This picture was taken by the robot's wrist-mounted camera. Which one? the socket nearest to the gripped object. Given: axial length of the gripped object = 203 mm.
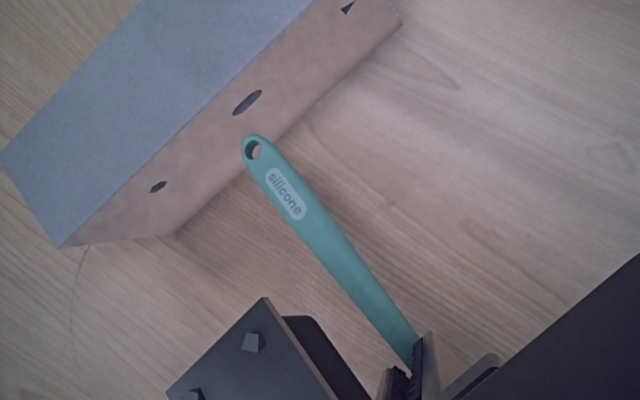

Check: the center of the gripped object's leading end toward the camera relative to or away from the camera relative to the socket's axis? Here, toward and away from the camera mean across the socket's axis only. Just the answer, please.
Toward
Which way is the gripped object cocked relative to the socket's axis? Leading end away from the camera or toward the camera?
Away
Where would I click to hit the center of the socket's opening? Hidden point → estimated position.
[247, 102]
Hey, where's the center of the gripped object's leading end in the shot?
[246, 138]
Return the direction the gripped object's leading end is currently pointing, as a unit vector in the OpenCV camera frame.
[-0.57, -0.70, 0.43]
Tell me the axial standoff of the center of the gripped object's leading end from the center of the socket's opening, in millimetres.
13.6 mm
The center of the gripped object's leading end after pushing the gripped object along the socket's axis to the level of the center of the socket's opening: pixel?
[226, 112]
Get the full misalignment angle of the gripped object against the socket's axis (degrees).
16 degrees
